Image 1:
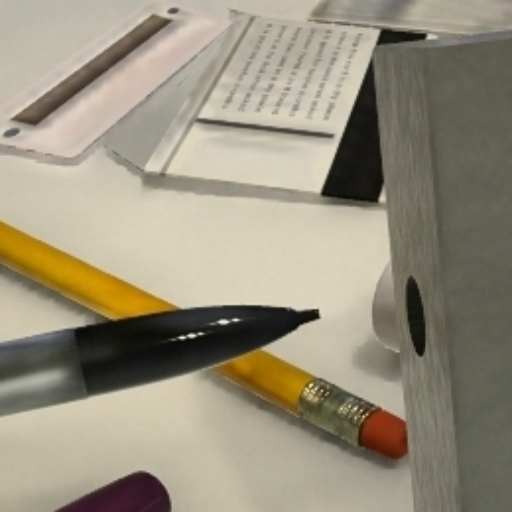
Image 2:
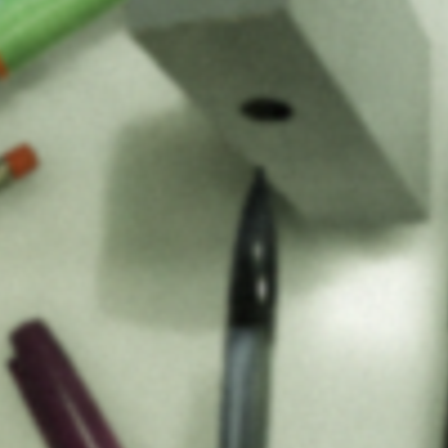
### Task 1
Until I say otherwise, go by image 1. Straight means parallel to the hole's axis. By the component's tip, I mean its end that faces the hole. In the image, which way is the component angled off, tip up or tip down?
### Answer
Tip up

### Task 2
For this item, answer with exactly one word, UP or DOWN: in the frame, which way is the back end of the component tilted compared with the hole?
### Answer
DOWN

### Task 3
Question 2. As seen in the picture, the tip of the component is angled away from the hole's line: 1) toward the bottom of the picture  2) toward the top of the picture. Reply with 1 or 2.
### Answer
2

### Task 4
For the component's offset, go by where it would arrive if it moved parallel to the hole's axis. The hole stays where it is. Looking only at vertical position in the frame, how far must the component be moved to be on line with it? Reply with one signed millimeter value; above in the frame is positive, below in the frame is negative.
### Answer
-1.8 mm
